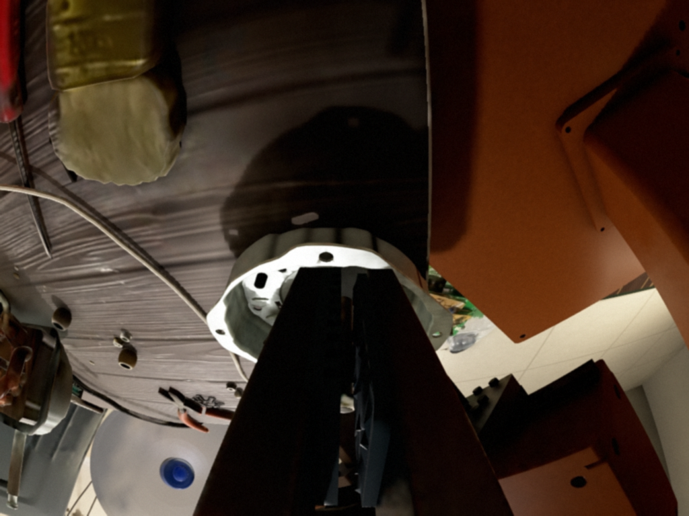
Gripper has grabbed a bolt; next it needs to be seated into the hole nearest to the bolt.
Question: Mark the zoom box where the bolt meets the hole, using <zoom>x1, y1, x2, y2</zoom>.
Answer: <zoom>230, 200, 430, 400</zoom>
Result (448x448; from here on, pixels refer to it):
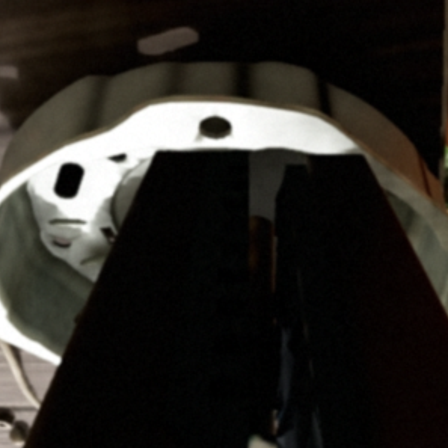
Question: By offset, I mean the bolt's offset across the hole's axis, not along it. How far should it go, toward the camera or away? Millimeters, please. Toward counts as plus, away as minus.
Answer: -2.0 mm
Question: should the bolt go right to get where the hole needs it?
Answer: no
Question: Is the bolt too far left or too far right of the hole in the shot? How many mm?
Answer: Right, 5.3 mm
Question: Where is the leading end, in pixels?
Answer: (256, 222)
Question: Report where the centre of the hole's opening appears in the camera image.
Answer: (215, 127)
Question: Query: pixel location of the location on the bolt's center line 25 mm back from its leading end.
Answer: (254, 422)
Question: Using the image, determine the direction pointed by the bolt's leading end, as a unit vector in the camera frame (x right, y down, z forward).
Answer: [0.01, -0.72, 0.69]
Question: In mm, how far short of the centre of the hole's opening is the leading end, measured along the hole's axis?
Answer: 17.4 mm
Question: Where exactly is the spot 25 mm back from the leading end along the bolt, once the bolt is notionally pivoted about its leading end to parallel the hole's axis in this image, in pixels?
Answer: (257, 422)
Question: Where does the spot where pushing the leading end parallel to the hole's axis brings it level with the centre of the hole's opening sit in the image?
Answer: (255, 118)
